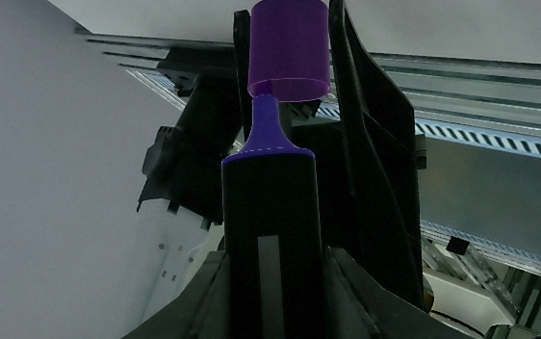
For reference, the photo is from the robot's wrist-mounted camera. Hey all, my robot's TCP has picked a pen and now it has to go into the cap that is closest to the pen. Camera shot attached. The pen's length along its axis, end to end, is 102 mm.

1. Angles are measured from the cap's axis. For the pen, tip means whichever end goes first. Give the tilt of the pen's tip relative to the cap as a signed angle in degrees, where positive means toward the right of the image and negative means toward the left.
-4.0°
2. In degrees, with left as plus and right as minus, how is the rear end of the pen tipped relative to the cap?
-4.0°
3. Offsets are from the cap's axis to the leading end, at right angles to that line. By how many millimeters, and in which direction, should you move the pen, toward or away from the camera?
10.0 mm away from the camera
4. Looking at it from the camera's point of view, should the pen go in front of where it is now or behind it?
behind
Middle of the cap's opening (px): (289, 90)
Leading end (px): (263, 80)
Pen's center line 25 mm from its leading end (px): (268, 156)
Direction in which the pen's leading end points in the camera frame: [-0.06, -0.96, 0.27]
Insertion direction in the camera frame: [0.01, -0.97, 0.26]
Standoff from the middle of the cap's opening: 2.2 mm
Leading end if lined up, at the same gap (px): (289, 96)
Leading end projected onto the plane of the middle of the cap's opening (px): (264, 74)
